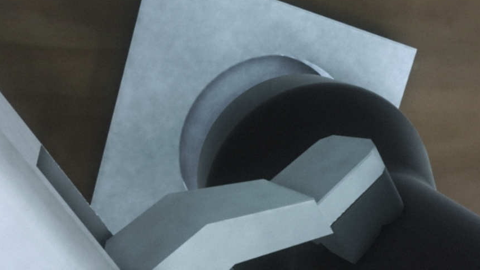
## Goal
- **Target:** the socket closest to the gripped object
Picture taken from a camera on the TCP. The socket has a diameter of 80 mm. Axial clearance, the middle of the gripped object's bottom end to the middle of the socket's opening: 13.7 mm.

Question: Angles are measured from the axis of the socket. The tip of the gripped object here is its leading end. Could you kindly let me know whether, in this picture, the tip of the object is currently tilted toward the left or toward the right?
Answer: The tip is tilted toward the right.

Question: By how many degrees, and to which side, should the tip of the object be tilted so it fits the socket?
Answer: 4° to the left

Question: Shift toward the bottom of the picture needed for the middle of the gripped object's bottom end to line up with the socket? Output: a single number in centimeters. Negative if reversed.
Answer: -0.6

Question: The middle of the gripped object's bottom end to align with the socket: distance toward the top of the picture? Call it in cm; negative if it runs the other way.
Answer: 0.6

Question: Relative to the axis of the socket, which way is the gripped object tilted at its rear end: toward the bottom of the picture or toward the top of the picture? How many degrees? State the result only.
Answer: down, 1 degree

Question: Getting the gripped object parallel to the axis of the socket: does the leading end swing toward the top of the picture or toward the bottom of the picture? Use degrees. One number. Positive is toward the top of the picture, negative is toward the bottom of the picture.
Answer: -1
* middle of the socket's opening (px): [273, 149]
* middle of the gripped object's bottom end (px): [297, 172]
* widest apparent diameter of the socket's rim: 188 px
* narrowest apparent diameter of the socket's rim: 172 px
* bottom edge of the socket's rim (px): [273, 236]
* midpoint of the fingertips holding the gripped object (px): [421, 261]
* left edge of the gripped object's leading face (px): [196, 180]
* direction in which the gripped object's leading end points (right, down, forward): [-0.22, -0.19, 0.96]
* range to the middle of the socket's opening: 16.9 cm
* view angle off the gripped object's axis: 27 degrees
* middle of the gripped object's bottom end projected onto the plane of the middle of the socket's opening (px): [285, 162]
